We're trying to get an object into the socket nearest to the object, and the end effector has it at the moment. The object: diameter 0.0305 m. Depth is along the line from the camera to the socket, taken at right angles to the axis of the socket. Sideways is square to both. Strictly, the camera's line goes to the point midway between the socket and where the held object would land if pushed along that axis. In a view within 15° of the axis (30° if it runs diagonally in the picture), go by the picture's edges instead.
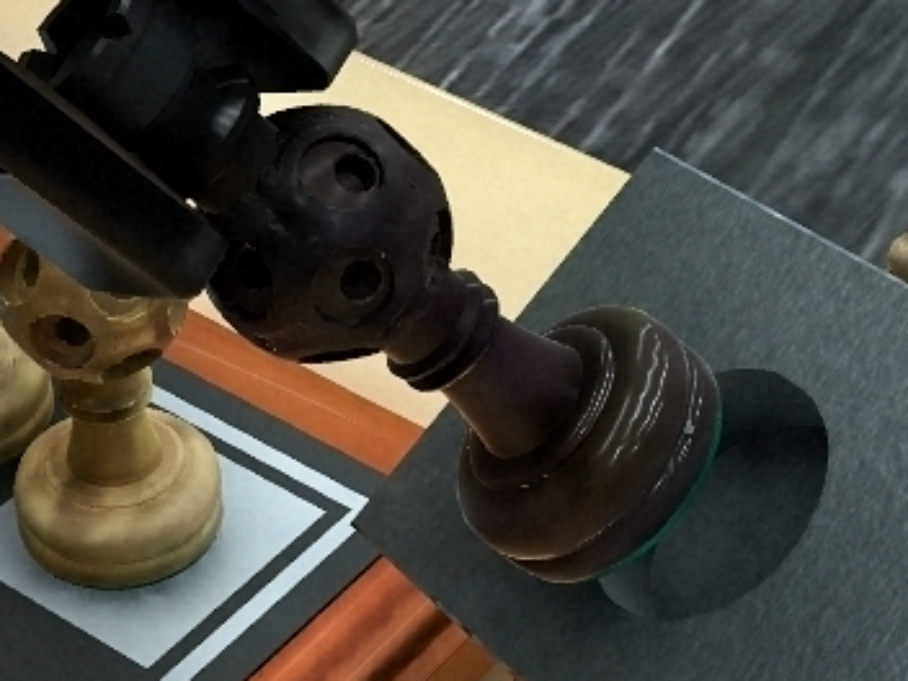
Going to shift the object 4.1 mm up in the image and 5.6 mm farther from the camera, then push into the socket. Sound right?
No. That move goes the wrong way. Swing the object's rear end 8 degrees closer to the camera, pivoting on its leading end. Move the object 4.1 mm up in the image and 5.6 mm closer to the camera. Then guide it straight in.
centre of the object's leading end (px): (619, 466)
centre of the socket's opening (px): (704, 490)
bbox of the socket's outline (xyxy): [587, 368, 828, 620]
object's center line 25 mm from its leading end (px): (465, 345)
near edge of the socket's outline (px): (786, 560)
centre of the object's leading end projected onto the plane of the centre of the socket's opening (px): (653, 495)
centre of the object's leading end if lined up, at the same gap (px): (670, 461)
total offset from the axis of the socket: 7.0 mm
